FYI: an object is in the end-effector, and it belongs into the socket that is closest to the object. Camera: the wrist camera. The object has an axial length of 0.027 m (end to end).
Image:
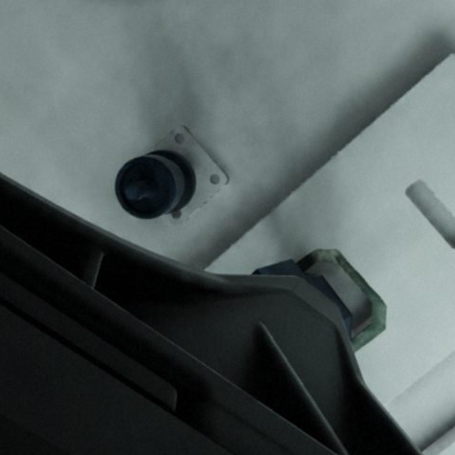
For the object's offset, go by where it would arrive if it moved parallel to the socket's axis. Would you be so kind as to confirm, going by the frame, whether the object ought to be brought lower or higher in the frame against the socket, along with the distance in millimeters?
Higher, 1 mm
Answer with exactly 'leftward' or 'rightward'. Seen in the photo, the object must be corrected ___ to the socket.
rightward
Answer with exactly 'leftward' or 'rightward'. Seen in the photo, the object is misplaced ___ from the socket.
leftward
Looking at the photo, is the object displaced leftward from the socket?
Yes
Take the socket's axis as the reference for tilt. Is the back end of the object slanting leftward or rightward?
It slants leftward.
